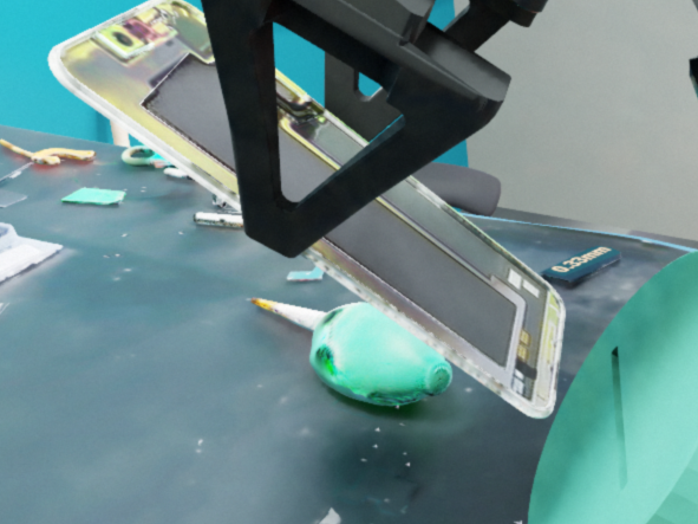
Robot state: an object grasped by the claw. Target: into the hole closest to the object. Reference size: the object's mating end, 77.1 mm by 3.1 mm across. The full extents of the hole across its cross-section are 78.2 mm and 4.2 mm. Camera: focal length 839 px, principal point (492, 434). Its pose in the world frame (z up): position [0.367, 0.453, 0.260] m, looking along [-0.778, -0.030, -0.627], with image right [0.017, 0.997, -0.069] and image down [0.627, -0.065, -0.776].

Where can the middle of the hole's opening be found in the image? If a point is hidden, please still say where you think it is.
(618, 411)
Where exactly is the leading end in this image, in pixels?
(560, 359)
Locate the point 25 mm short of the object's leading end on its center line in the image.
(503, 315)
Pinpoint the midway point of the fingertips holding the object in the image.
(311, 184)
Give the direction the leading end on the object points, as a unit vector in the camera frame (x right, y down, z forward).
[0.78, 0.55, 0.31]
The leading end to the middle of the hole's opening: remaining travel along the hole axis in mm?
24.8 mm
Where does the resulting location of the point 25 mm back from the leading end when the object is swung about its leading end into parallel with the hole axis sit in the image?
(496, 325)
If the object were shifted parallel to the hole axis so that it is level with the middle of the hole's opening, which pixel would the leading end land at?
(621, 391)
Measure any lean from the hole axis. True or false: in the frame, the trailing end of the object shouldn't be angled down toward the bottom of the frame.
False
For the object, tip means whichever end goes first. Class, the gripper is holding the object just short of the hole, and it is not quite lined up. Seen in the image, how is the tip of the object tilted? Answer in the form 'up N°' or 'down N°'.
down 9.1°
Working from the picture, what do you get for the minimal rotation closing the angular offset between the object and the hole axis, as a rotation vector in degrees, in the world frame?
[9, 0, 2]
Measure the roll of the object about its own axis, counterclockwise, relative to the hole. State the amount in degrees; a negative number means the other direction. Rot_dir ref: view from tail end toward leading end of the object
-2.3
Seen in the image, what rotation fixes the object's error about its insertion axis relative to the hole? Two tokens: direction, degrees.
anticlockwise 2.3
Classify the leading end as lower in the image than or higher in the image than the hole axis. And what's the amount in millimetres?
6.3 mm higher
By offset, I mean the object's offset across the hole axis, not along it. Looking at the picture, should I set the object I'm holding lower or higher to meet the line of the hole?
lower
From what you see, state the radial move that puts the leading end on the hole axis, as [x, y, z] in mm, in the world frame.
[8.5, -2.0, -1.8]
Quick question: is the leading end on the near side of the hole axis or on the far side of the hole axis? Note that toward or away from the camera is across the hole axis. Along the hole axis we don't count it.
far side
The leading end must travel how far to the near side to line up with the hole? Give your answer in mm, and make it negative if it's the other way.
6.4
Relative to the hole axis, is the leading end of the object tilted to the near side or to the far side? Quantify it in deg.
2.7° to the far side
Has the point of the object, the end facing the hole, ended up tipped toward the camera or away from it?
Away from it
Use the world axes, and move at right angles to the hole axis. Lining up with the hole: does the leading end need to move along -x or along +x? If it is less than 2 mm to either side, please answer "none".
+x
